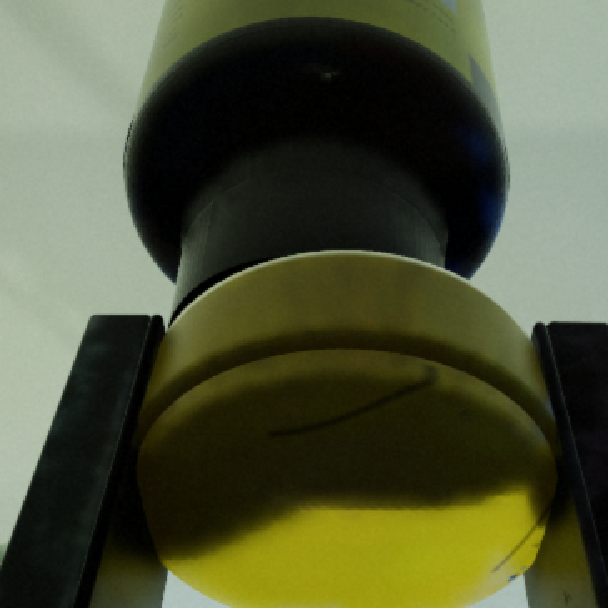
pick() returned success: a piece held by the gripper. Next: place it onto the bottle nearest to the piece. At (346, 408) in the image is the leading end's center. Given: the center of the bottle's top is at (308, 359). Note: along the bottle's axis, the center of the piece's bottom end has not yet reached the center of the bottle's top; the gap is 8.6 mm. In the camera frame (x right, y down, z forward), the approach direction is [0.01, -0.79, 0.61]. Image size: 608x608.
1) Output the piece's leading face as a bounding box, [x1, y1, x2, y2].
[150, 250, 542, 522]
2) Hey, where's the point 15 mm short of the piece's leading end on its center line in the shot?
(344, 528)
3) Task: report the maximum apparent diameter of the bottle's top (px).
285 px
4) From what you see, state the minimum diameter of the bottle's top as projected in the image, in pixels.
185 px
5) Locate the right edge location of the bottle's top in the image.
(451, 363)
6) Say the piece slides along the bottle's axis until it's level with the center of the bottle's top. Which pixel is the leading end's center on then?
(346, 345)
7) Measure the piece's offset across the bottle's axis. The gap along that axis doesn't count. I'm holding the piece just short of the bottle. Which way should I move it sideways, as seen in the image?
Left.
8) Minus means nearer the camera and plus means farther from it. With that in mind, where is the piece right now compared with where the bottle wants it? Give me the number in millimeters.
-3 mm
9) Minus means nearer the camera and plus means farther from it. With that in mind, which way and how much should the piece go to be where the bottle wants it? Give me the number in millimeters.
+3 mm
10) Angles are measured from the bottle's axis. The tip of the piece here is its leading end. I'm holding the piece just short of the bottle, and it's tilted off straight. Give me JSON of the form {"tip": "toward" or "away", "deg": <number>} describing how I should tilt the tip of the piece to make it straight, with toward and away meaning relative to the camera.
{"tip": "toward", "deg": 7}
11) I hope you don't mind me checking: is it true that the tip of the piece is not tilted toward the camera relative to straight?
Yes
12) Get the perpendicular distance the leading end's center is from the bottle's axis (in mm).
5 mm
